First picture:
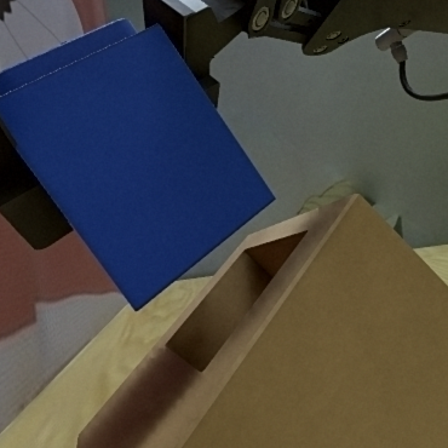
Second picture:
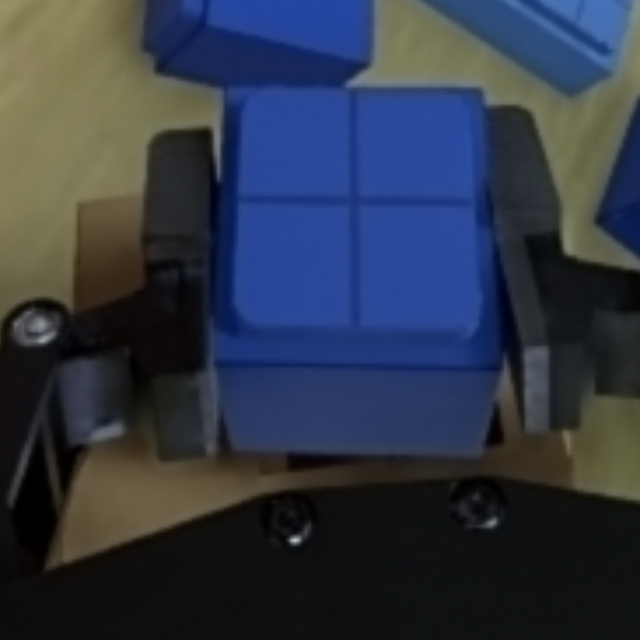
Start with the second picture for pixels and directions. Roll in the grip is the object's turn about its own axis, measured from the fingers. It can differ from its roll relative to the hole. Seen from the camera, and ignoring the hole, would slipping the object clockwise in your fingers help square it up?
No

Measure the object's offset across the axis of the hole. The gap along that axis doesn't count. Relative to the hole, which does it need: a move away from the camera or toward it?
away

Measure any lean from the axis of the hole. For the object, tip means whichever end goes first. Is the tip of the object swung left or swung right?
It's swung left.

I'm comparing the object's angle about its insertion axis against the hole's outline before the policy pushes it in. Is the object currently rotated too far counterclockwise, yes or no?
No.

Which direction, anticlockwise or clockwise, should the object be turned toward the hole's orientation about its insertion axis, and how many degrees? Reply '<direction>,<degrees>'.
anticlockwise,6

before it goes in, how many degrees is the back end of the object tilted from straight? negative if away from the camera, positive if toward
+9°

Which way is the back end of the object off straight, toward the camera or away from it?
Toward the camera, by 9°.
